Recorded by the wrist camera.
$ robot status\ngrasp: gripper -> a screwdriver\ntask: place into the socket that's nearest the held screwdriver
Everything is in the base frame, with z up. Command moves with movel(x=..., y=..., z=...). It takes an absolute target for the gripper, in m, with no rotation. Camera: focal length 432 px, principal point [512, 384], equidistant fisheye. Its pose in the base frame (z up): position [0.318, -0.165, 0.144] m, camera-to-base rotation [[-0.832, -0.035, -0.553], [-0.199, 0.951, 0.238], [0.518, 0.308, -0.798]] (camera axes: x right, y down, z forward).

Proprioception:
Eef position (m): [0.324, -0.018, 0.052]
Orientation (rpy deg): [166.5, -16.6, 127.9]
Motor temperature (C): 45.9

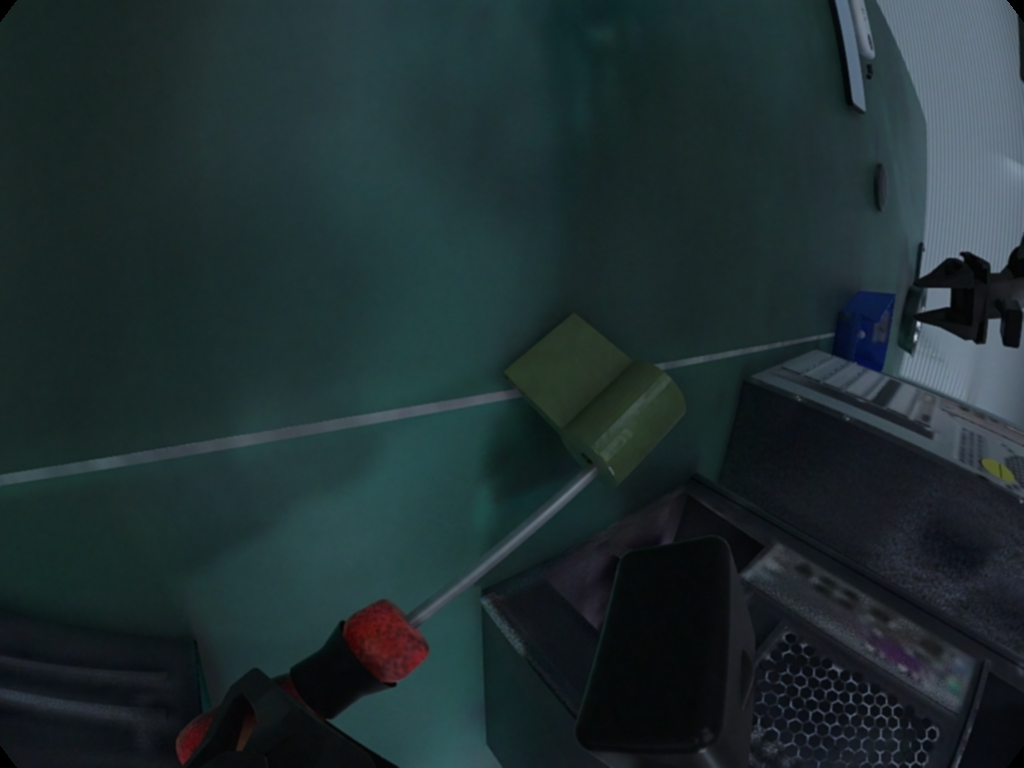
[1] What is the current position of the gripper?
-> [0.324, -0.018, 0.052]
